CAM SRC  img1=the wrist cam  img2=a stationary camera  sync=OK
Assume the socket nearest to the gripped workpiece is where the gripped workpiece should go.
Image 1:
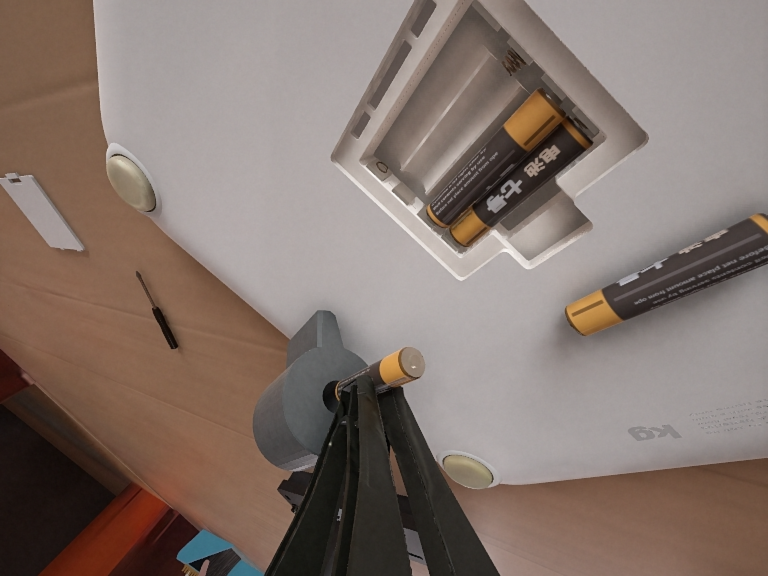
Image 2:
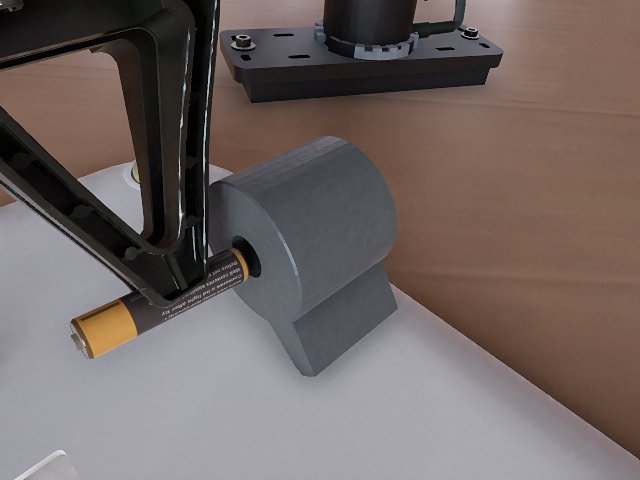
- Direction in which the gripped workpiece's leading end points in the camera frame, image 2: [0.72, -0.37, 0.58]
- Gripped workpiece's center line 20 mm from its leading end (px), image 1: (372, 380)

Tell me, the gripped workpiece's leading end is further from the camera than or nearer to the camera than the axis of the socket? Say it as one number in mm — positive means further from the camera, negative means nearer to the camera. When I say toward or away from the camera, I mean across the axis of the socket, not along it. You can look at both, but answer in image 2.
3.4

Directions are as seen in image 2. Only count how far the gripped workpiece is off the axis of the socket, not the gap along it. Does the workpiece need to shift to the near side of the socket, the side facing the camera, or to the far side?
near

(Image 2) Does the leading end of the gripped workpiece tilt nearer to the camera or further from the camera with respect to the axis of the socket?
Further

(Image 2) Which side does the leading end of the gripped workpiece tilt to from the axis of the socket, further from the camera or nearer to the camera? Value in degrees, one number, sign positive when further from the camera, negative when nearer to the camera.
2

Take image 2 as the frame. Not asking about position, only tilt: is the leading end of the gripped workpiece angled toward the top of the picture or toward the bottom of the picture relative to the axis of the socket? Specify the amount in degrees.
Down, 3 degrees

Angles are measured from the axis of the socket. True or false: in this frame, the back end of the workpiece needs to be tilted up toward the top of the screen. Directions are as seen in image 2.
False
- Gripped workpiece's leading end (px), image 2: (239, 263)
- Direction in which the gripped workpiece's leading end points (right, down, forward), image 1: [-0.56, 0.45, 0.70]
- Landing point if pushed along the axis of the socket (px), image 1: (344, 393)
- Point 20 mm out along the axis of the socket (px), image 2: (182, 292)
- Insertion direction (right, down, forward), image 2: [0.71, -0.43, 0.55]
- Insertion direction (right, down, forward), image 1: [-0.56, 0.50, 0.65]
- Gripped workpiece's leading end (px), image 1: (345, 392)
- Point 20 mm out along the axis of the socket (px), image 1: (363, 381)
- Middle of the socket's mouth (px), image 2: (246, 256)
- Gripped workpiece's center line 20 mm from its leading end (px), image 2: (174, 294)
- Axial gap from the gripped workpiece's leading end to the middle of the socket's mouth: 1.1 mm
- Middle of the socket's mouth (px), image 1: (337, 396)
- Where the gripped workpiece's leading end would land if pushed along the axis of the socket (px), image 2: (243, 261)
